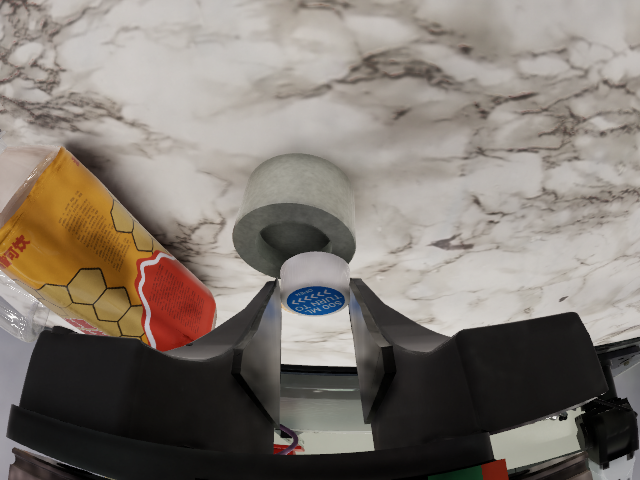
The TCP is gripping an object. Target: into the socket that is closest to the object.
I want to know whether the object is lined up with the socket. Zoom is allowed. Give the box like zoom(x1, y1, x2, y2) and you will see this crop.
zoom(230, 170, 400, 340)
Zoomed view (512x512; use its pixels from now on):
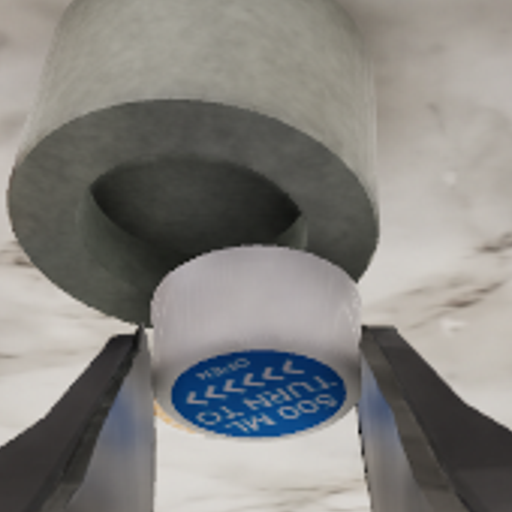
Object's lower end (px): (256, 309)
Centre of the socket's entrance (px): (190, 234)
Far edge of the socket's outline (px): (187, 300)
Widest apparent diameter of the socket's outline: 232 px
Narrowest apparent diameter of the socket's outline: 145 px
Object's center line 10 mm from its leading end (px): (257, 367)
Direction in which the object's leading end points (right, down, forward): [-0.03, -0.76, 0.65]
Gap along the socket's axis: 2.2 mm
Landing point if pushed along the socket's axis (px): (257, 297)
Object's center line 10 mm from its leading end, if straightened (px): (252, 367)
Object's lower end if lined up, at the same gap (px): (189, 246)

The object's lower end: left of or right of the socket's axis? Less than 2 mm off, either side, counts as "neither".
Right

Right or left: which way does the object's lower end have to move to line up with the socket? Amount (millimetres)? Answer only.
10.4 mm left

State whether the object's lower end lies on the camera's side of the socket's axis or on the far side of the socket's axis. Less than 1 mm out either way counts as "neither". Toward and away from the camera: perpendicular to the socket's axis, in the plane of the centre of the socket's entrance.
Far side

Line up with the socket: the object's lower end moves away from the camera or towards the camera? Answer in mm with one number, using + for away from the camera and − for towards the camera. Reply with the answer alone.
-13.6

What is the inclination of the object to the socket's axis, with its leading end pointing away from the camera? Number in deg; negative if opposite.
1

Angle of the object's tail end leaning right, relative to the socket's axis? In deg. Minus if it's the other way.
4

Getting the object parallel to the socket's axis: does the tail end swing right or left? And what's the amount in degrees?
4° left
